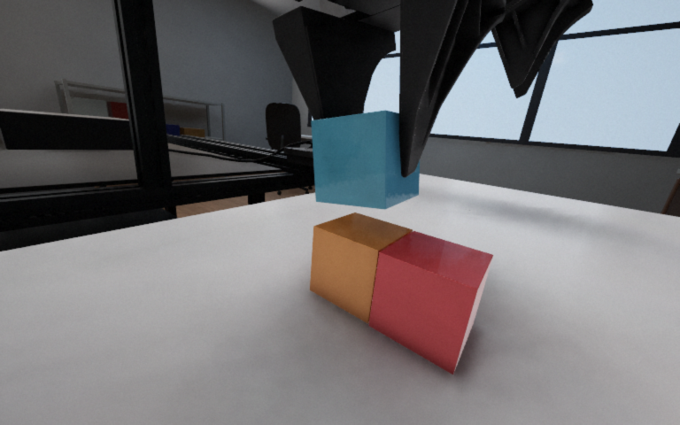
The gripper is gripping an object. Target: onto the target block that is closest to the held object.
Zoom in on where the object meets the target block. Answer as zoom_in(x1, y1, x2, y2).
zoom_in(280, 120, 470, 310)
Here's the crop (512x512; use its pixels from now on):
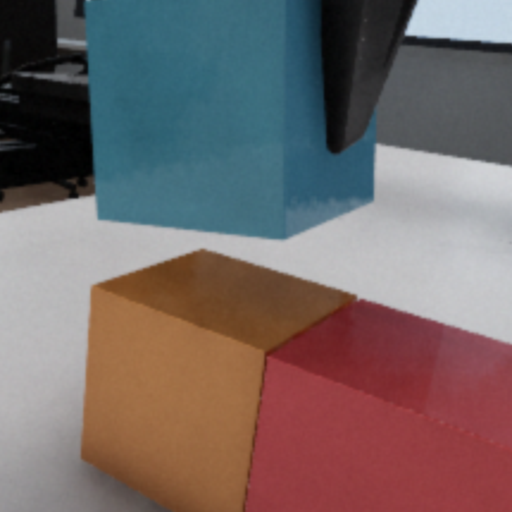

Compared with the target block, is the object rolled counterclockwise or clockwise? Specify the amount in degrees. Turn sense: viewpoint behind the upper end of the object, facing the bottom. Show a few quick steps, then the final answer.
Across its bottom, its midline runs from (158, 204) to (334, 219)
Matched to the target block, that would run from (159, 203) to (334, 219)
So it's rolled about 1° counterclockwise
Answer: 1 degree counterclockwise

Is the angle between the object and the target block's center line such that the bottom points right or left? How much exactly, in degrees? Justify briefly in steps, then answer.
Bottom at (239, 211)
30 mm back along its center line: (237, 52)
If it were straight, that would be at (258, 52)
The difference has a component of 21.6 px left
At about 5.41 px/mm, that's 21.6 / 5.41 = 4.0 mm
Its upper end leans asin(4.0 / 30) = 8° that way, so its bottom points right
Answer: 8 degrees right

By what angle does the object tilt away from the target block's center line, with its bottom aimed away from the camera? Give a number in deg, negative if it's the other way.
-3

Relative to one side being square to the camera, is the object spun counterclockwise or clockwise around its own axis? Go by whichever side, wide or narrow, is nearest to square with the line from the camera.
Clockwise

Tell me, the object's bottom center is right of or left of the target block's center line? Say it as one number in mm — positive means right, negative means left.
+0.2

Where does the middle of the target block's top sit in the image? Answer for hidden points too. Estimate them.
(228, 290)

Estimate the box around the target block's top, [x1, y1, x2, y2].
[88, 247, 360, 352]

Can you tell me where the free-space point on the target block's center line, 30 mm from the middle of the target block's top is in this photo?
(246, 142)

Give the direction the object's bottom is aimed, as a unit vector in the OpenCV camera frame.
[0.04, 0.97, 0.23]

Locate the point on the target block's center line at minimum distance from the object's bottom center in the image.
(238, 211)

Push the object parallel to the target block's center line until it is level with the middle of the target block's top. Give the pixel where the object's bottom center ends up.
(229, 289)
